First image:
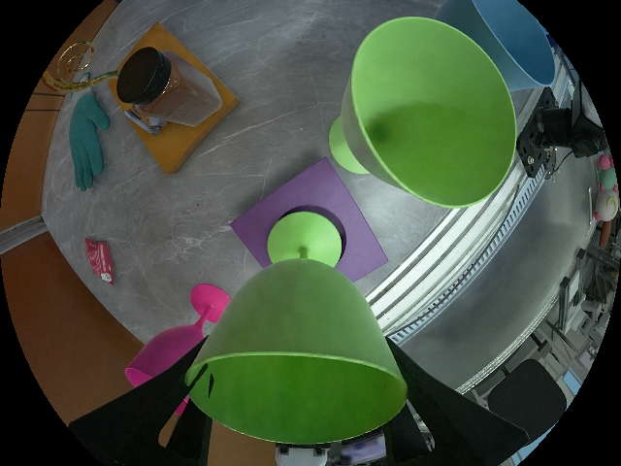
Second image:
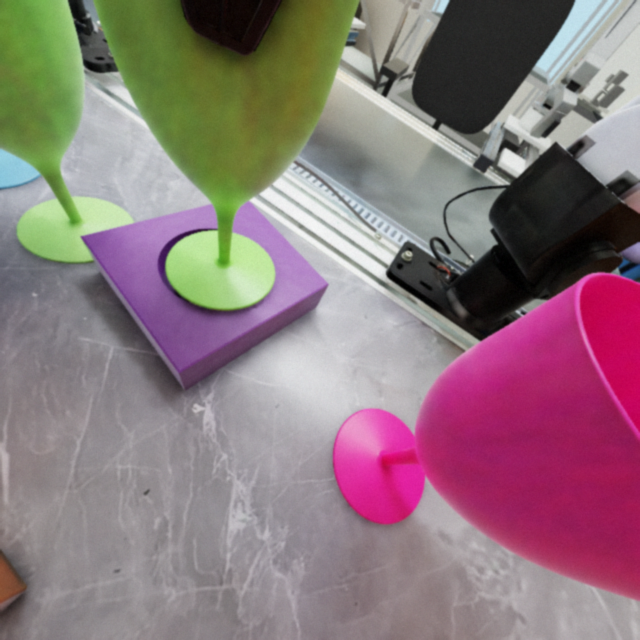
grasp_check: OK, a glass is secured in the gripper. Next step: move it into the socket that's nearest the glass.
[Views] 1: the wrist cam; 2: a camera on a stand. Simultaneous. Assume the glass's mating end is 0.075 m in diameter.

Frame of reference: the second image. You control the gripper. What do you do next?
Shift the glass 0.51 cm to the left and 0.46 cm further from the camera. Then slide it straight in.
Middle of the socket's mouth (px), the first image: (308, 242)
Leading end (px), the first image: (304, 247)
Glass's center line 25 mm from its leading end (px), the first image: (303, 258)
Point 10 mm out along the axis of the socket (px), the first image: (308, 245)
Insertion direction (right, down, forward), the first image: [0.01, -0.31, 0.95]
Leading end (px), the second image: (224, 268)
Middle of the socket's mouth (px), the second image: (216, 264)
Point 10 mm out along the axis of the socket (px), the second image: (216, 255)
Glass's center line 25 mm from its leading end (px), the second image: (224, 242)
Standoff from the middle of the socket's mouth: 0.22 cm
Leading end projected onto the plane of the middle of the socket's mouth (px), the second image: (224, 270)
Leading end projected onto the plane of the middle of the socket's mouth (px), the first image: (304, 246)
